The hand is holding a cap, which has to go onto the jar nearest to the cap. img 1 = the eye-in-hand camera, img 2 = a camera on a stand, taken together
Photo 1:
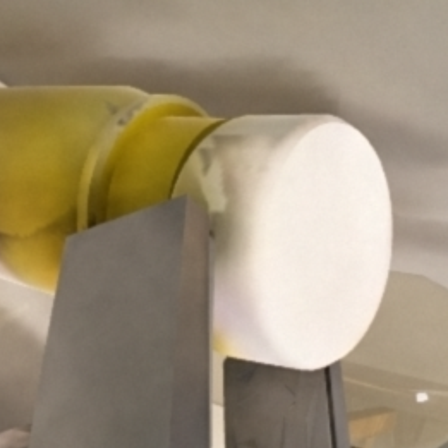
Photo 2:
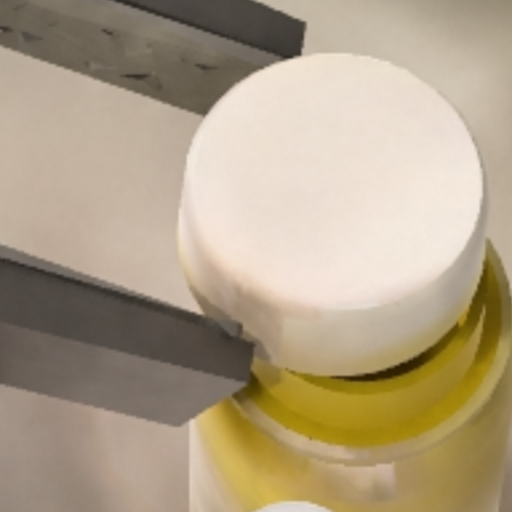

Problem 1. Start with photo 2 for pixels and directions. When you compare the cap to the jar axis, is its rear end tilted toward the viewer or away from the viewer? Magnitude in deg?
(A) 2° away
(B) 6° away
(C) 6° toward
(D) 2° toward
B

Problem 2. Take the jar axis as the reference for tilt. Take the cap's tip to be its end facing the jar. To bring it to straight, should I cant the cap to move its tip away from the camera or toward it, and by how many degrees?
Tip away from the camera, 6°

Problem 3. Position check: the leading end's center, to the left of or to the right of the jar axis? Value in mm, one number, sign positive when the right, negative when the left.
-3.4

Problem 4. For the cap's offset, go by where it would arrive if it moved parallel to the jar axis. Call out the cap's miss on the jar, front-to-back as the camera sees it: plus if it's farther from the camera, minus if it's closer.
+1.2 mm

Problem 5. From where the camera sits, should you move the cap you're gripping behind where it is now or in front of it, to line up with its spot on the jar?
In front

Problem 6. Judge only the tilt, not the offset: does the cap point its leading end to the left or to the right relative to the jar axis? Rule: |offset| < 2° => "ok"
ok
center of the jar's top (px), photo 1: (227, 212)
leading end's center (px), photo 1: (246, 236)
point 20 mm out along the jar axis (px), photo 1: (358, 230)
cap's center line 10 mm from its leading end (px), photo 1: (310, 241)
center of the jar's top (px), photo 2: (362, 276)
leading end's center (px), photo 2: (330, 244)
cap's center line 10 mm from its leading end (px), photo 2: (336, 199)
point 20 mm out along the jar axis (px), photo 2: (367, 204)
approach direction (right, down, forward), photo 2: [-0.06, 0.36, 0.93]
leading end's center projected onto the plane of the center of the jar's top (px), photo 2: (329, 262)
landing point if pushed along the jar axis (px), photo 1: (214, 231)

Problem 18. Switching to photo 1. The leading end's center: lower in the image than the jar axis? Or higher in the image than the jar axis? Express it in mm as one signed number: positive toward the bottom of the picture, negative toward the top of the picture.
2.8
